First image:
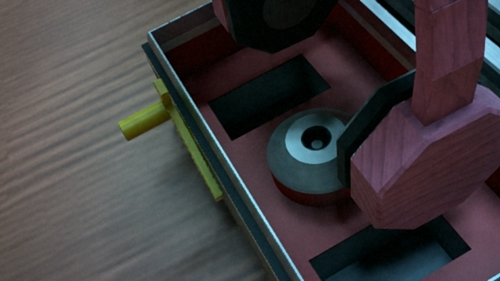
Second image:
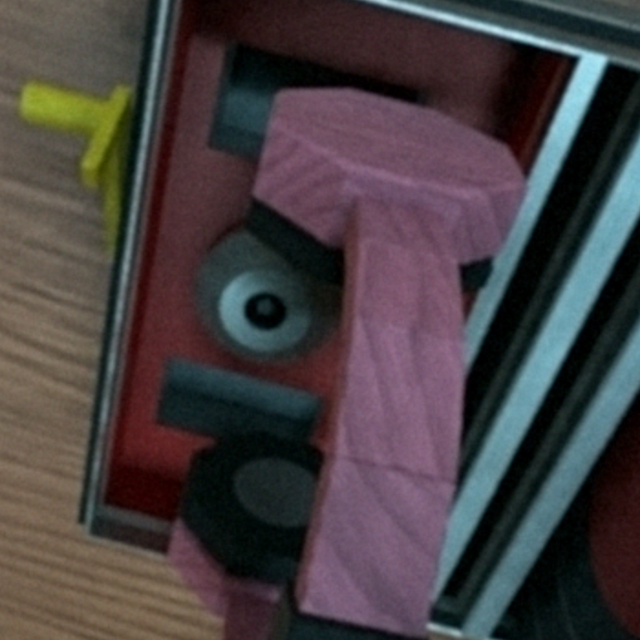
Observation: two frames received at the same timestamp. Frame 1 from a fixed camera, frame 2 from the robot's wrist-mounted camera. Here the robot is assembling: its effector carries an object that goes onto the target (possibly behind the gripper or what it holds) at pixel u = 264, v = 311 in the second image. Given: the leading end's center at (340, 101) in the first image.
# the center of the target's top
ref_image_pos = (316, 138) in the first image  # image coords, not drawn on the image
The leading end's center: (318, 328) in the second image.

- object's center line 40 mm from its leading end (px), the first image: (338, 13)
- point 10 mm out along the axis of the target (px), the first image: (312, 120)
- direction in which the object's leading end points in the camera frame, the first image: [0.14, 0.59, 0.79]
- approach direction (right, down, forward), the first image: [0.20, 0.58, 0.79]
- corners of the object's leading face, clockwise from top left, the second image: (338, 85), (443, 111), (303, 502), (227, 485)
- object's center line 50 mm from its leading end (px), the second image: (313, 470)
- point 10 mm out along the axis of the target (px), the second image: (259, 331)
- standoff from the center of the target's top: 7.7 mm
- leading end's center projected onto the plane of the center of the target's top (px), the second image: (320, 313)
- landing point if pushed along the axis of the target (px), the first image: (342, 114)

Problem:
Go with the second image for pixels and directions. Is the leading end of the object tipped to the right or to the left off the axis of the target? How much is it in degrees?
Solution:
left, 3°

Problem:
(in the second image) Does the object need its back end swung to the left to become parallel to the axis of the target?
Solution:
yes

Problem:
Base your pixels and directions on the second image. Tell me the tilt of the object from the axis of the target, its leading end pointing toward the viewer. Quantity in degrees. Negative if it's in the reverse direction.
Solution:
+1

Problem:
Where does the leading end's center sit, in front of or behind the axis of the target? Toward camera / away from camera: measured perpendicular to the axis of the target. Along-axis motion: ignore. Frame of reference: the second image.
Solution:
in front

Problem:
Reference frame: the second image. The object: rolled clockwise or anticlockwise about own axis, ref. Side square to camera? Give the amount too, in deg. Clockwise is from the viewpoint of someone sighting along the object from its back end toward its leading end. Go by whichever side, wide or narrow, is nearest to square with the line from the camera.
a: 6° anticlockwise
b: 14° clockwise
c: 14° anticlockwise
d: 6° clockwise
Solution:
b
